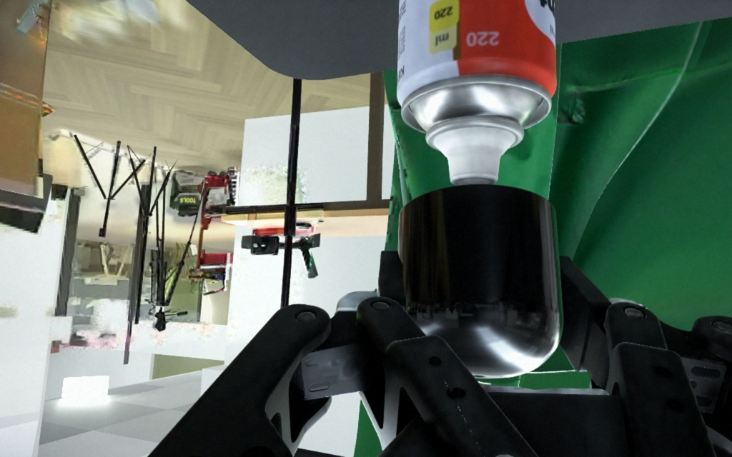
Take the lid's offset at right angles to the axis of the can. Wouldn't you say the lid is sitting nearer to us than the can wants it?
No
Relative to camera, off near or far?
Far
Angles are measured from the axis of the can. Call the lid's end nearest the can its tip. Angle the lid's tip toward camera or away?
toward
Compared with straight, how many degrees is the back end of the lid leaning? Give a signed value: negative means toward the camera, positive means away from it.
-15°
